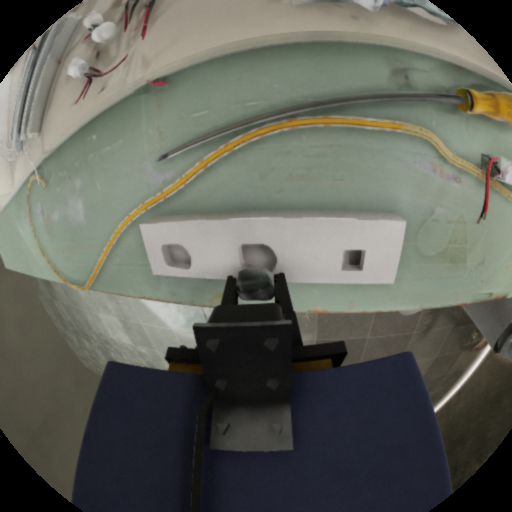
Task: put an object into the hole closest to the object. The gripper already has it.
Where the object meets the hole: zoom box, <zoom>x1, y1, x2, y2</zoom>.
<zoom>210, 220, 320, 330</zoom>
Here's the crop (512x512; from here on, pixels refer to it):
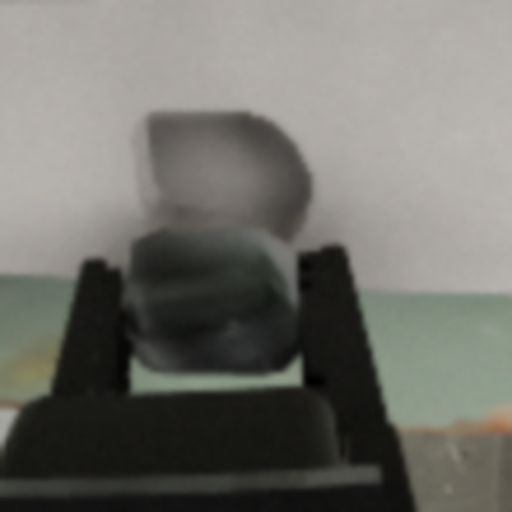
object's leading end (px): (218, 273)
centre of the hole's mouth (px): (222, 180)
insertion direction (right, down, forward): [0.20, -0.43, 0.88]
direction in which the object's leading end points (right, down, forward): [0.00, -0.57, 0.82]
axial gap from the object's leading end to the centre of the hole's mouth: 5.2 mm
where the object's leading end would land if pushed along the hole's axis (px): (224, 256)

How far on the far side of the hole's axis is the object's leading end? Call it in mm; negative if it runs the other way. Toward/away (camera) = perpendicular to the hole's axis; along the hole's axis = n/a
13.0

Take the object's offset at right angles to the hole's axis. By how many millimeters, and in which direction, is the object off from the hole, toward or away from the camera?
13.0 mm away from the camera

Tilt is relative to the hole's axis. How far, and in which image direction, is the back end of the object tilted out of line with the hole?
14° to the right

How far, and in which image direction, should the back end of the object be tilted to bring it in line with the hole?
14° to the left
